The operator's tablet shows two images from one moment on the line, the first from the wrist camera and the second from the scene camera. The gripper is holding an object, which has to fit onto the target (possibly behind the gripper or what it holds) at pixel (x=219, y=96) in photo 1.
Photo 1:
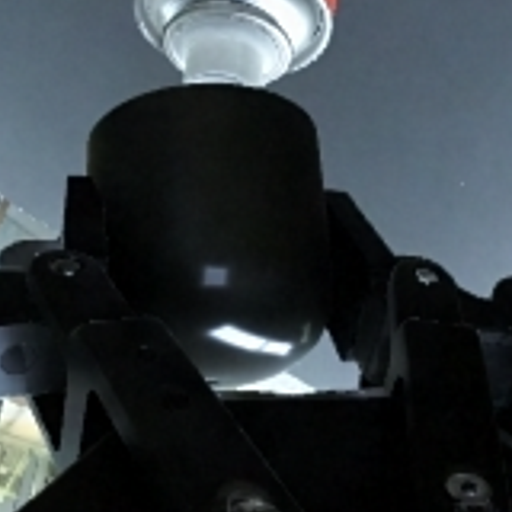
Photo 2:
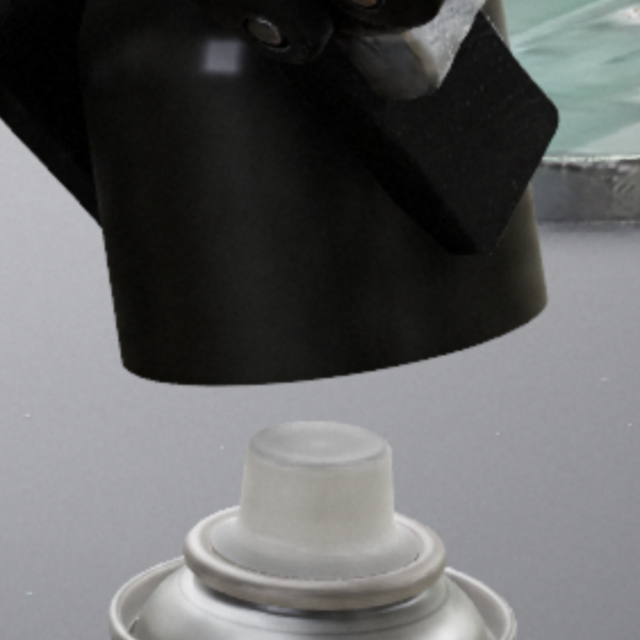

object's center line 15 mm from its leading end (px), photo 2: (316, 209)

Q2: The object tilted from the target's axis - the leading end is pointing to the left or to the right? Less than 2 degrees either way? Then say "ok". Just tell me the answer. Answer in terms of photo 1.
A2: left
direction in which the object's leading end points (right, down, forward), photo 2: [0.15, 0.97, 0.20]
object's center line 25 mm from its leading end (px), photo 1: (206, 251)
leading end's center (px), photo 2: (334, 330)

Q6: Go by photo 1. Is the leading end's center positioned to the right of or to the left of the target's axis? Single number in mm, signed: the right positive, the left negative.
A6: -1.6

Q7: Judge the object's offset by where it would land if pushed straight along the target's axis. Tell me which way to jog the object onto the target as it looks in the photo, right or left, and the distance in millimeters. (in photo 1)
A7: Right, 1.6 millimeters

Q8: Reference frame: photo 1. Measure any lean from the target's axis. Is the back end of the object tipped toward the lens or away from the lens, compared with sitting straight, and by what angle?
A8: Toward the lens, 2.1°

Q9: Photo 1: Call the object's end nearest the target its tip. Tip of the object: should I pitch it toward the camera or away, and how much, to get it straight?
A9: Toward, 2.1°
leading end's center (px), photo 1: (202, 148)
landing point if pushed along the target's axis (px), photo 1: (212, 94)
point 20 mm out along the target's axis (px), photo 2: (325, 284)
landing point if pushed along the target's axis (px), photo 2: (330, 444)
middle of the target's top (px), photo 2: (319, 441)

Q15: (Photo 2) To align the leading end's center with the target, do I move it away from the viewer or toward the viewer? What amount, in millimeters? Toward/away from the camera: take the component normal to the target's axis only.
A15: 1.0 mm away

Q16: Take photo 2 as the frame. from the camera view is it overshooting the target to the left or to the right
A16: to the right

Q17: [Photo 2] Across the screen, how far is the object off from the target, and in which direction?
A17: 1.3 mm to the right
